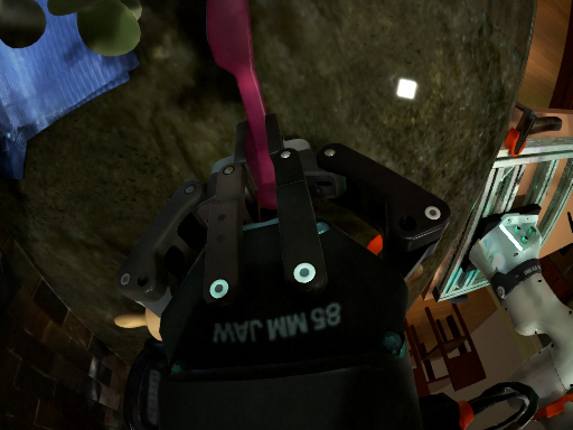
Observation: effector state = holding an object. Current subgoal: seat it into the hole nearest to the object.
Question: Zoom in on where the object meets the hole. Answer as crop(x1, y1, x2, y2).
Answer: crop(200, 120, 350, 270)
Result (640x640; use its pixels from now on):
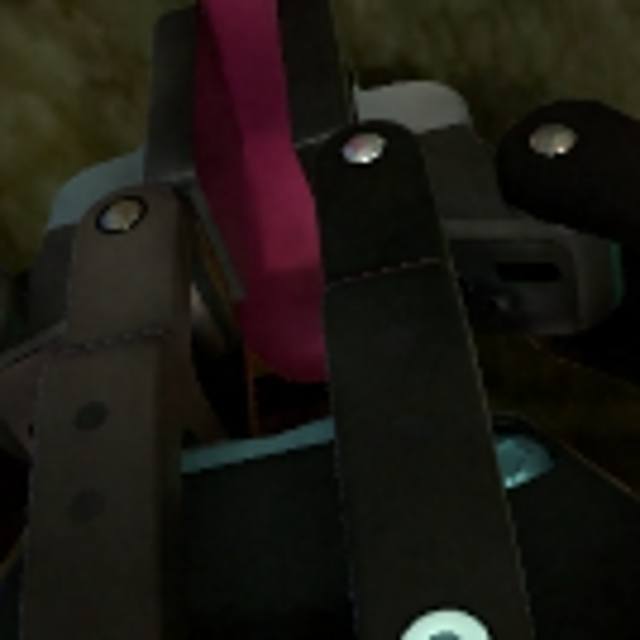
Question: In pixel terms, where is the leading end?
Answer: [324, 379]
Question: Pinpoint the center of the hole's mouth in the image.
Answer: [269, 394]
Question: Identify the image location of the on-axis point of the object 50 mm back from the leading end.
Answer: [259, 110]
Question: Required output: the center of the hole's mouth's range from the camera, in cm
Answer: 19.3 cm
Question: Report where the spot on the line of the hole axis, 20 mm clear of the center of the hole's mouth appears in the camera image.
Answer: [244, 299]
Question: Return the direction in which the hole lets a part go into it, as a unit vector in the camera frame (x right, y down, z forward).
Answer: [0.15, 0.75, 0.64]
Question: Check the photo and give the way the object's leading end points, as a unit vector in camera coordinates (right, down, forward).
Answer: [0.16, 0.74, 0.65]
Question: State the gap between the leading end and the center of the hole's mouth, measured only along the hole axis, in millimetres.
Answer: 3.6 mm
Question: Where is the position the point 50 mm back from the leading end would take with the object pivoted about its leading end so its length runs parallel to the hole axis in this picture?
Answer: [263, 108]
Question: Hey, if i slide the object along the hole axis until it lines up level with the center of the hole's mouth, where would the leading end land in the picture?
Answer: [328, 396]
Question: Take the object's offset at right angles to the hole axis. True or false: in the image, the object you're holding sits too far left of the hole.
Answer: False
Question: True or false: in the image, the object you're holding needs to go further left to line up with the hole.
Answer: True
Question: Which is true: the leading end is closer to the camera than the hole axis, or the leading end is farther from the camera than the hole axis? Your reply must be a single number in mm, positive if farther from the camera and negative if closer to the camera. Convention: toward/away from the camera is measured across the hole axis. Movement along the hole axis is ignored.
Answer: -4.4
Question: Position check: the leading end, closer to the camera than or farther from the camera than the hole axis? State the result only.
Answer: closer
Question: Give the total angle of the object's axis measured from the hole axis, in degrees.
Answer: 0.9°
